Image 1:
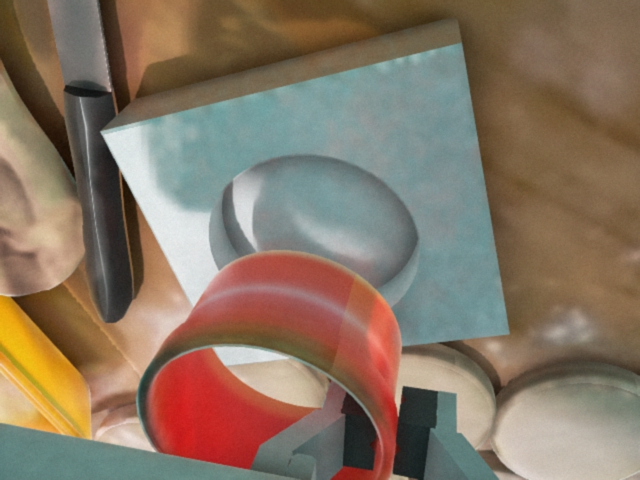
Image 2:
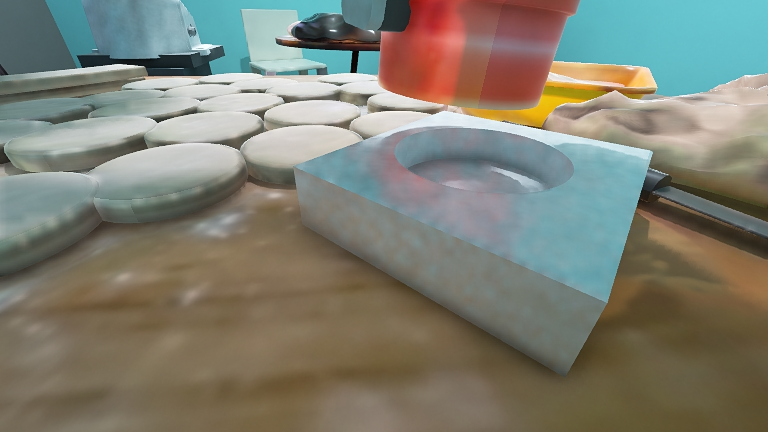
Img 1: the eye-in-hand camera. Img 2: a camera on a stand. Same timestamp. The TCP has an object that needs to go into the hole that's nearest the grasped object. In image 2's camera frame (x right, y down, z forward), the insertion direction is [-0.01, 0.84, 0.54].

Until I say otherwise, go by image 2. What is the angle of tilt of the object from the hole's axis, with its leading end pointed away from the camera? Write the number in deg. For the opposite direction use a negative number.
-2

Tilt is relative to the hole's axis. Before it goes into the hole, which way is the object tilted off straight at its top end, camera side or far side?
Far side

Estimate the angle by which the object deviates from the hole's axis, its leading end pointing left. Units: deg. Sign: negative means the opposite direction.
4

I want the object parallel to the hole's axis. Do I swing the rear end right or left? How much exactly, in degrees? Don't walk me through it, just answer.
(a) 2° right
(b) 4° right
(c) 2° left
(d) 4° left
d

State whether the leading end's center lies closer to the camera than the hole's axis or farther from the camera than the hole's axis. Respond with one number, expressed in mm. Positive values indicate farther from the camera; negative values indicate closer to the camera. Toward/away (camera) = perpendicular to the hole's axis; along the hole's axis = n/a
13.6

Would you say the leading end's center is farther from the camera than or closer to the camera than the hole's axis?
Farther

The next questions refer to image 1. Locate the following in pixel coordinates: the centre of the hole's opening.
(312, 250)

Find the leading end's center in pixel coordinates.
(298, 336)

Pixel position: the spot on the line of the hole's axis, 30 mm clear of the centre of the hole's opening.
(296, 310)

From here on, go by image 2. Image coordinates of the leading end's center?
(455, 90)

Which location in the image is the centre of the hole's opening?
(479, 153)

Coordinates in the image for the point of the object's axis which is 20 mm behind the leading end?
(466, 35)

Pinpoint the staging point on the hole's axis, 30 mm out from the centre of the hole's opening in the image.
(493, 73)

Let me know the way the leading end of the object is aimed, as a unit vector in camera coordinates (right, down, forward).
[-0.09, 0.85, 0.53]

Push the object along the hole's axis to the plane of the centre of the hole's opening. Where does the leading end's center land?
(449, 139)

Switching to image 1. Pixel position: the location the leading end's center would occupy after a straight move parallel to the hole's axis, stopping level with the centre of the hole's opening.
(308, 294)
